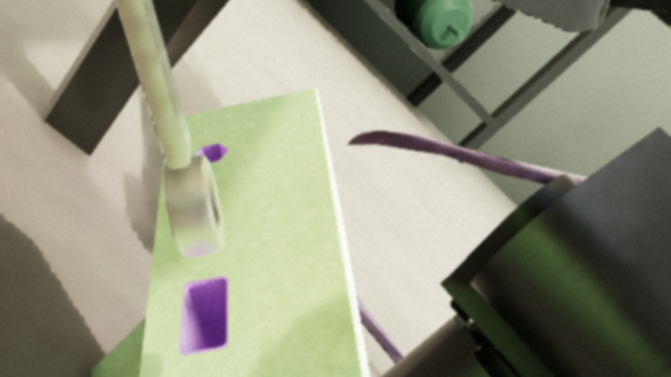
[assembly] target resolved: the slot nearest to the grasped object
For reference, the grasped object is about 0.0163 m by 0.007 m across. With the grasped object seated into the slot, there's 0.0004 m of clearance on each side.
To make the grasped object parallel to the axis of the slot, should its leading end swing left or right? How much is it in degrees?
right, 1°

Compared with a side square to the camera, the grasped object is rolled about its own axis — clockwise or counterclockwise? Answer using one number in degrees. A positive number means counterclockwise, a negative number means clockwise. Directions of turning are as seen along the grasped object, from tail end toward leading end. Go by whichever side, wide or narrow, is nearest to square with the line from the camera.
-9

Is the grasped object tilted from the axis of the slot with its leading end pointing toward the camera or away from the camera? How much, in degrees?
away, 2°

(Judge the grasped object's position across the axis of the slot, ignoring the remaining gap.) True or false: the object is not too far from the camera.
False

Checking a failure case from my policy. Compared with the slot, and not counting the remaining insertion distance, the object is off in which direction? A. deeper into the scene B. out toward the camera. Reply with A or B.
A

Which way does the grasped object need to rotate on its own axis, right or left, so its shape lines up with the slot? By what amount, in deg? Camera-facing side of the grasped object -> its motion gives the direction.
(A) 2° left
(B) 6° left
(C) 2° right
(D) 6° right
A

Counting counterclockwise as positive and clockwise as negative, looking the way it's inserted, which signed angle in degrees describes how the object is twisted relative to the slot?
2°

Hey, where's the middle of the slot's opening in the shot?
[204, 313]

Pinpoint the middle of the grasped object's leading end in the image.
[205, 243]

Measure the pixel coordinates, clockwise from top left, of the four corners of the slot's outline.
[185, 284], [226, 277], [226, 345], [180, 353]

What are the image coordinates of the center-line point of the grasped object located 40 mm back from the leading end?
[142, 31]

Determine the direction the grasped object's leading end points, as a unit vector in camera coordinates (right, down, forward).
[0.22, 0.75, 0.62]

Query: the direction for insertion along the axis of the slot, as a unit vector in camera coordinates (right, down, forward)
[0.25, 0.76, 0.60]

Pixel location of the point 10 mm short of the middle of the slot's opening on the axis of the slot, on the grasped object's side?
[189, 270]

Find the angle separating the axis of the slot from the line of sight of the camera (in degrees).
49°

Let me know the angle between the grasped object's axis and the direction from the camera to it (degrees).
51°

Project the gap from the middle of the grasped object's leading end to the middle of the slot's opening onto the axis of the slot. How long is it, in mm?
10.2 mm

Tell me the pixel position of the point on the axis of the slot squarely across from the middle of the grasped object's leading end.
[189, 269]

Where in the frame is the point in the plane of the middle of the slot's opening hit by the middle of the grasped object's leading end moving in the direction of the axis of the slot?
[219, 287]
